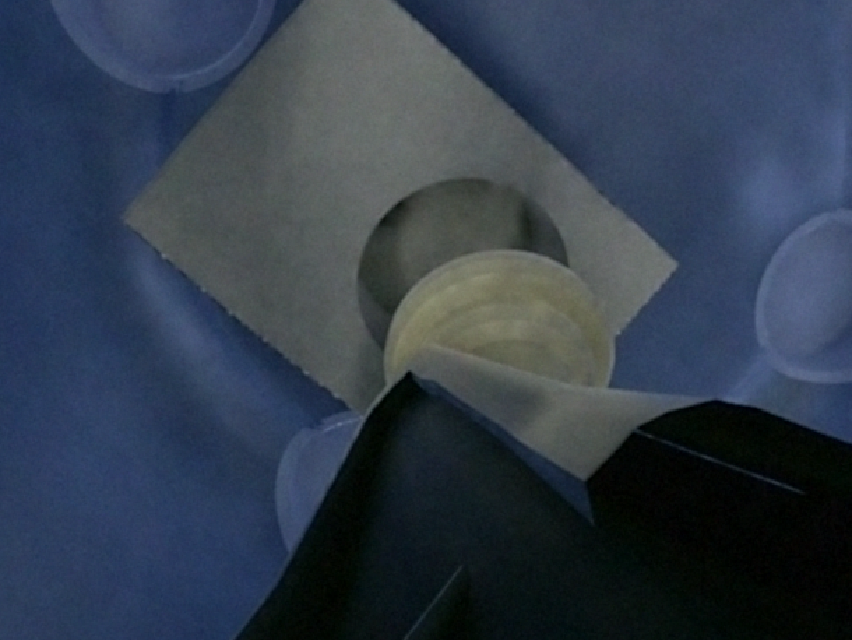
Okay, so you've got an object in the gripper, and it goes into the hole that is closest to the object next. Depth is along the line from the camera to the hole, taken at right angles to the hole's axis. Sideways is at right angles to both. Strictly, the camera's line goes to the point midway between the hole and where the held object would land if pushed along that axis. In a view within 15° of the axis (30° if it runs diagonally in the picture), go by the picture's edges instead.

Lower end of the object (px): [498, 350]
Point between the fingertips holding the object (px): [545, 386]
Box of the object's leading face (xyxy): [386, 247, 606, 439]
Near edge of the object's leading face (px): [448, 260]
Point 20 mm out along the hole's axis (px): [491, 332]
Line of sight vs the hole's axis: 19°
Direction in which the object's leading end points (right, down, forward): [-0.05, -0.22, 0.97]
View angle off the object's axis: 30°
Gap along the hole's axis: 21.5 mm
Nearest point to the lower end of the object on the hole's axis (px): [493, 337]
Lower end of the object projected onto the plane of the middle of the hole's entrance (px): [469, 295]

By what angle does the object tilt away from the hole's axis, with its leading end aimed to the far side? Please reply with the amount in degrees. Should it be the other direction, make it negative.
-5

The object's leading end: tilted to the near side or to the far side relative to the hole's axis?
Near side

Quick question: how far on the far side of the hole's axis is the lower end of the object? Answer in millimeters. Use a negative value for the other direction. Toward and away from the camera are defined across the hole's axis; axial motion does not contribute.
1.7

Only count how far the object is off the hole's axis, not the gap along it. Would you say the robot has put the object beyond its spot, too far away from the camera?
Yes
